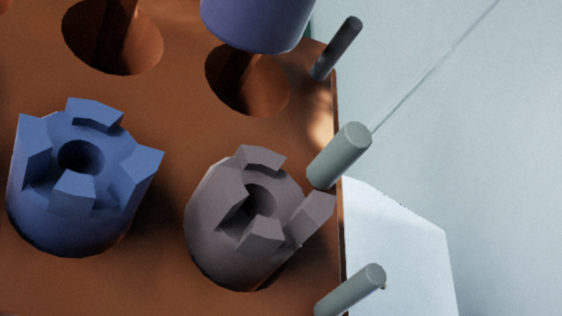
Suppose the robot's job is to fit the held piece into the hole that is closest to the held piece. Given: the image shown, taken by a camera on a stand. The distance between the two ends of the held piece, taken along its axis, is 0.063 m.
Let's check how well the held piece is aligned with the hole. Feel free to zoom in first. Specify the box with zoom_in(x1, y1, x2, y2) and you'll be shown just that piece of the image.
zoom_in(130, 0, 380, 250)
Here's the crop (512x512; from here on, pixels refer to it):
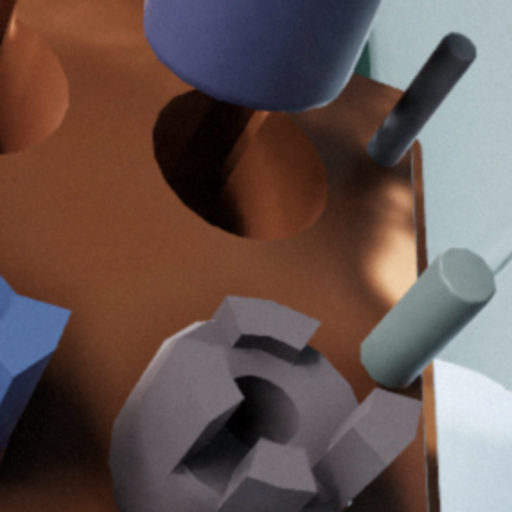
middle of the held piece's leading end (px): (243, 52)
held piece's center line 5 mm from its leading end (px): (254, 21)
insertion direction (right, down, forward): [-0.42, 0.53, 0.74]
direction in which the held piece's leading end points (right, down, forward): [-0.34, 0.69, 0.64]
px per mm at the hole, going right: 6.6
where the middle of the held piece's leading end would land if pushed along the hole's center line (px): (190, 148)
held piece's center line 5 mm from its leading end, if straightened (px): (257, 26)
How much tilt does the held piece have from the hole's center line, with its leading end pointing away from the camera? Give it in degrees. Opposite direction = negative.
-8.7
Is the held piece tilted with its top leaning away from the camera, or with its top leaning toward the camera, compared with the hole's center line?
away
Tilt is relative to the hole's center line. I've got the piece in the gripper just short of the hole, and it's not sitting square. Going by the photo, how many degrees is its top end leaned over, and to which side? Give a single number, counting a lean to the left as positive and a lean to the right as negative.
7.6°
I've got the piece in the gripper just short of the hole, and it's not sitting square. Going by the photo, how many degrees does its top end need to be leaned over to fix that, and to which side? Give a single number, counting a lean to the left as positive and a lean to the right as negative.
-7.6°
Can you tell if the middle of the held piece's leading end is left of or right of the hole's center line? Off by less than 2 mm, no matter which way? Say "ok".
left
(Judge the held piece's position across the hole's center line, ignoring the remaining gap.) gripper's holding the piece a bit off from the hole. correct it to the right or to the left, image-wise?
to the right
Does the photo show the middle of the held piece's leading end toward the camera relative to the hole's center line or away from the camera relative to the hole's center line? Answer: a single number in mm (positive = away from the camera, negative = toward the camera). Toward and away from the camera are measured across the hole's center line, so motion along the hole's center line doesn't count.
-5.3
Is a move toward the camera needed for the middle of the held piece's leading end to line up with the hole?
no
